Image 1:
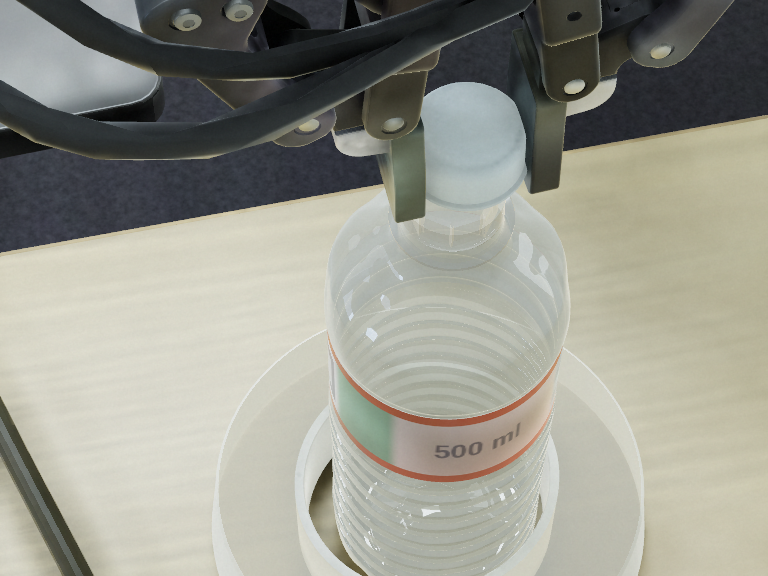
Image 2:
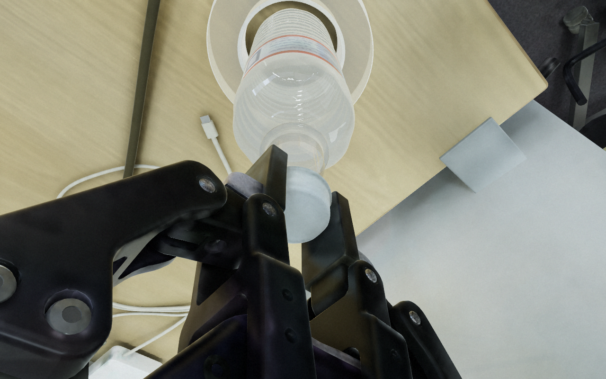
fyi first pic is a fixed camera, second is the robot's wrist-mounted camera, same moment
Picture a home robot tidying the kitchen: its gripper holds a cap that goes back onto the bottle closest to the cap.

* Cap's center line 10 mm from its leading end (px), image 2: (293, 214)
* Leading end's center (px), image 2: (294, 197)
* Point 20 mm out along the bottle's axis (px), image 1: (455, 140)
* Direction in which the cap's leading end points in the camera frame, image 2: [0.01, -0.58, 0.82]
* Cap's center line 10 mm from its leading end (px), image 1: (466, 133)
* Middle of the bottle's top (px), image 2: (294, 168)
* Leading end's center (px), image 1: (465, 157)
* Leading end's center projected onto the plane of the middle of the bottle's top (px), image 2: (293, 174)
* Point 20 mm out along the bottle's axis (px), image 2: (294, 196)
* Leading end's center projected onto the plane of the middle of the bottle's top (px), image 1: (463, 196)
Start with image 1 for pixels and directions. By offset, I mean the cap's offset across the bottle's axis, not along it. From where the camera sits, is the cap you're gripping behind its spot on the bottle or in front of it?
In front
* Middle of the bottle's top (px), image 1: (453, 189)
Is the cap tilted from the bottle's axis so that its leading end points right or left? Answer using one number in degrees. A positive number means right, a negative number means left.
0
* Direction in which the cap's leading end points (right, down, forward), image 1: [0.01, 0.48, 0.88]
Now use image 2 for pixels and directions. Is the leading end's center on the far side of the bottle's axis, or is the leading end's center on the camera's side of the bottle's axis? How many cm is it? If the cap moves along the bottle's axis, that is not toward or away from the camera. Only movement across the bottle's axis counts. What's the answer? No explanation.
Far side, 0.31 cm
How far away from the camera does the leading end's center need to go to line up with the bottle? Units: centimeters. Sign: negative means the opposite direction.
-0.31
